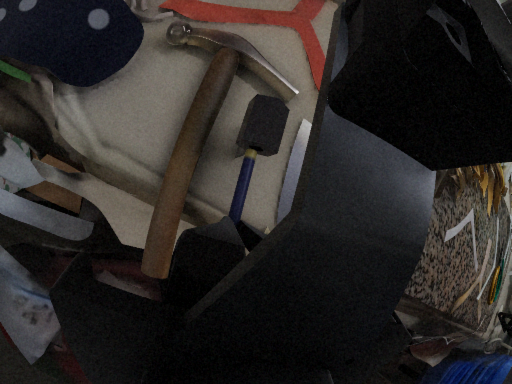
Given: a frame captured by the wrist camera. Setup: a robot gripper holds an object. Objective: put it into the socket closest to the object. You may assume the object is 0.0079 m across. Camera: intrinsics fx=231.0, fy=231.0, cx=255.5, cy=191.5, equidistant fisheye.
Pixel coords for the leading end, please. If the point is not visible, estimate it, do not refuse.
[251, 150]
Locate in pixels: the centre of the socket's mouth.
[256, 148]
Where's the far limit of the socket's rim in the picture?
[255, 150]
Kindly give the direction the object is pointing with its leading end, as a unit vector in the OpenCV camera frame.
[0.23, -0.94, 0.25]
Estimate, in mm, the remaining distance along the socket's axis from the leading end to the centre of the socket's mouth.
3 mm
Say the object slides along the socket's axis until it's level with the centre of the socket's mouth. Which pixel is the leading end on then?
[253, 146]
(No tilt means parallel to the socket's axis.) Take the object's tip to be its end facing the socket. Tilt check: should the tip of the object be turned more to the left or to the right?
right
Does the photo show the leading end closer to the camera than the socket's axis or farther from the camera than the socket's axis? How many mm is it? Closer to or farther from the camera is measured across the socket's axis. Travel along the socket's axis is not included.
Unclear from this view: somewhere between 11 mm closer and 0 mm. I'd look again from closer, or from another side.
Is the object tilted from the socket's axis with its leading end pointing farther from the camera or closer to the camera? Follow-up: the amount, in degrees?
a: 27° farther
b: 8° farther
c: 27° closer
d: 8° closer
b
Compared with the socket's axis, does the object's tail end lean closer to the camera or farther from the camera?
closer
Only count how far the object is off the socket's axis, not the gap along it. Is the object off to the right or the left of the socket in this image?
The left
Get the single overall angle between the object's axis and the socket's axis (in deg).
8°
